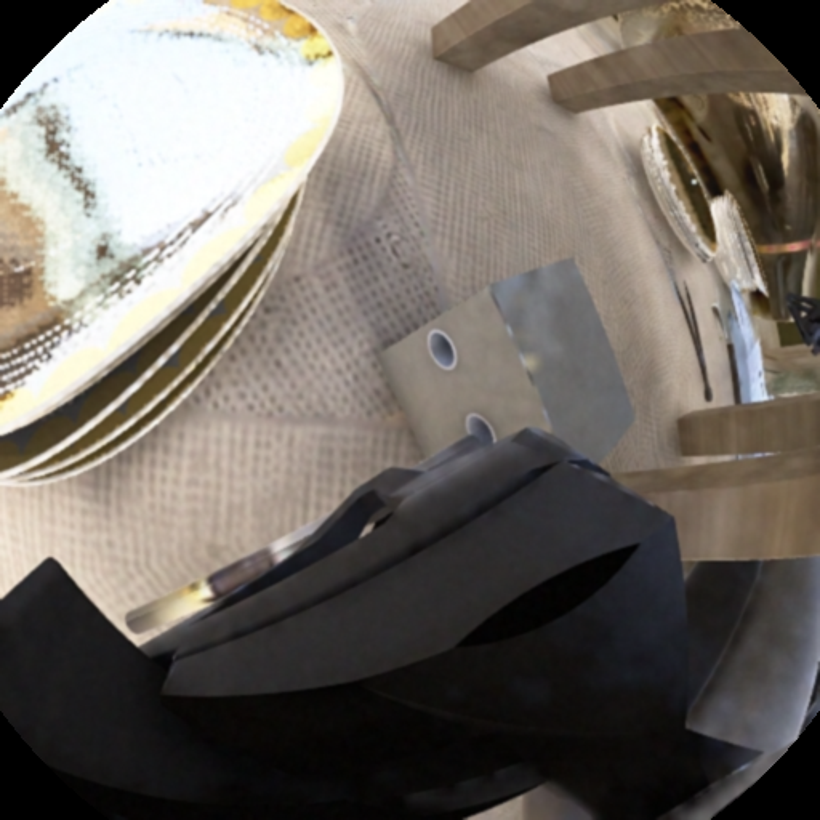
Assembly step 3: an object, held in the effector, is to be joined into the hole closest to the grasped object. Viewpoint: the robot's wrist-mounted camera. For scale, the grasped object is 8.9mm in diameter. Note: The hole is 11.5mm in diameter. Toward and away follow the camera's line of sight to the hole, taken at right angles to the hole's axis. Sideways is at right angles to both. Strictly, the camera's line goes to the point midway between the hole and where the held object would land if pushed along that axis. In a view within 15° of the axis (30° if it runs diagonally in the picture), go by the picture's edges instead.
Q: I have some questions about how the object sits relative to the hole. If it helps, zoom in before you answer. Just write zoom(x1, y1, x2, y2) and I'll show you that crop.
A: zoom(410, 360, 580, 530)
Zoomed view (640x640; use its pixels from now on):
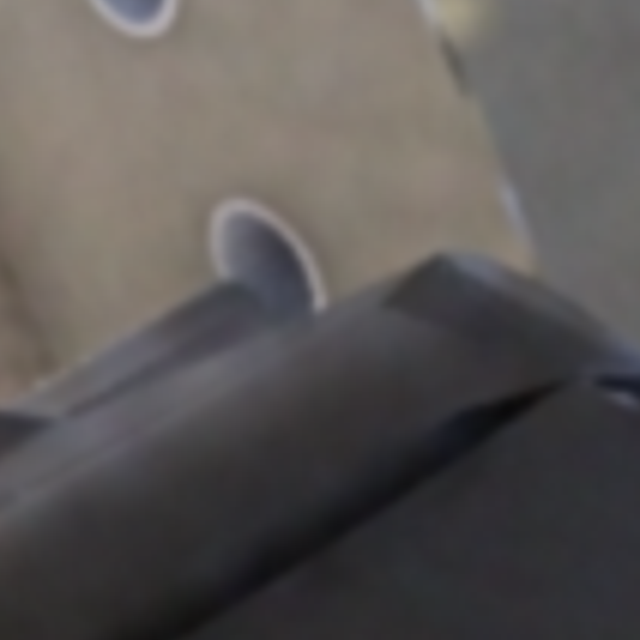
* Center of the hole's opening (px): (265, 271)
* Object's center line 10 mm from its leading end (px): (165, 374)
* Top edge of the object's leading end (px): (234, 272)
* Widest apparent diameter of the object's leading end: 102 px
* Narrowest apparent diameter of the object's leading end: 37 px
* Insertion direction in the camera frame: [0.79, -0.45, 0.42]
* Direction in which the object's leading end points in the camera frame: [0.86, -0.46, 0.24]
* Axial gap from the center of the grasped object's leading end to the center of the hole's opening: 3.0 mm
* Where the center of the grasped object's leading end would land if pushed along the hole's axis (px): (285, 298)
